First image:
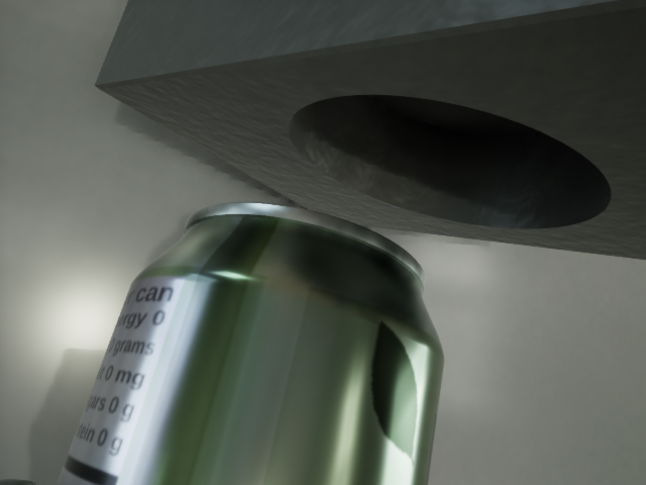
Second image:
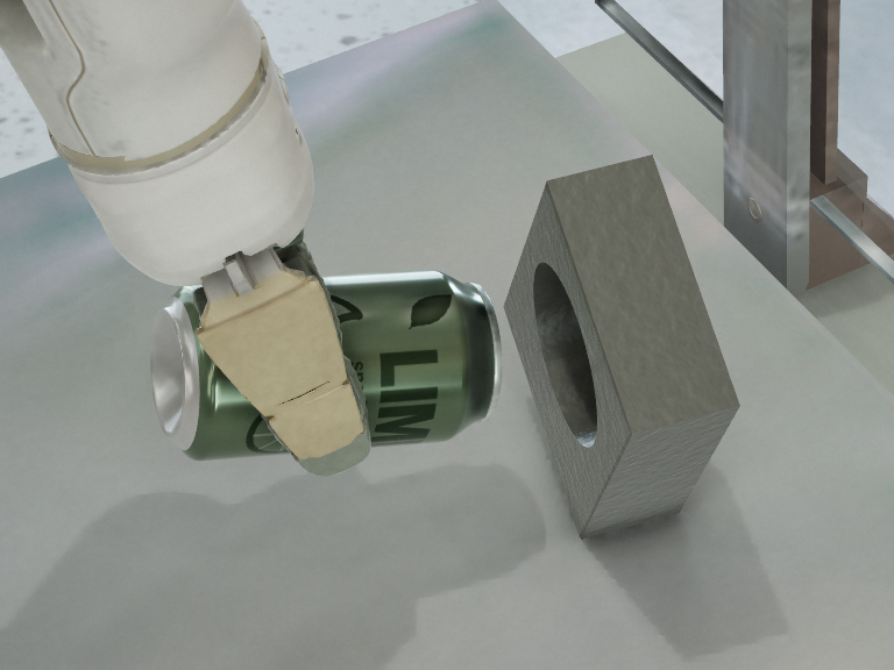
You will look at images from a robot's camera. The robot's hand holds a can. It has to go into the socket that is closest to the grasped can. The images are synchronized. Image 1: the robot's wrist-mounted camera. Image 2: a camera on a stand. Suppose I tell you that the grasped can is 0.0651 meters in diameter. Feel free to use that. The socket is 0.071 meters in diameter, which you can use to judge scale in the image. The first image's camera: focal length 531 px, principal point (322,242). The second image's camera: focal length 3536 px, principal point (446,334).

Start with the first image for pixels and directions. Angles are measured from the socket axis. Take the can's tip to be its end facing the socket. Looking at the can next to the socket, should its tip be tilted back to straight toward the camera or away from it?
Its tip should be tilted back toward the camera.
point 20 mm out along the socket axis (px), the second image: (513,368)
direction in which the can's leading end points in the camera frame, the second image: [0.94, -0.06, 0.33]
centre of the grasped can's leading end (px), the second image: (478,352)
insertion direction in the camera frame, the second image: [0.95, -0.24, 0.20]
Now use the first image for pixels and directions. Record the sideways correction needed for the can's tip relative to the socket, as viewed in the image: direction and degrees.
Right, 4°
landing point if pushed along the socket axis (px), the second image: (546,335)
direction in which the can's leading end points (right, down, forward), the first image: [0.22, -0.90, 0.37]
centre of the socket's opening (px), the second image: (564,354)
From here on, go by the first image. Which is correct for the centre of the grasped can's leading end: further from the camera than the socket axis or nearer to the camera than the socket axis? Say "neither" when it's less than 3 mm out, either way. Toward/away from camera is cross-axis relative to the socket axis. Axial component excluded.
neither
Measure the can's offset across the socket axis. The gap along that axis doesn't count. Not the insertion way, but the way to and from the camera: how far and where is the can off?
1.1 mm too close to the camera
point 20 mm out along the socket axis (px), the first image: (414,258)
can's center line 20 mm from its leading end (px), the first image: (282,347)
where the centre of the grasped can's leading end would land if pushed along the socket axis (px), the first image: (339,146)
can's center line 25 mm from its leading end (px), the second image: (415,357)
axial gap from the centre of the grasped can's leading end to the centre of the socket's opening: 2.71 cm
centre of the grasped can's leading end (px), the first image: (304,259)
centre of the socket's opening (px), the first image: (437,175)
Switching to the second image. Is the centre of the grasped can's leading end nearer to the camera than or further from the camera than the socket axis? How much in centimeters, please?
further, 2.15 cm
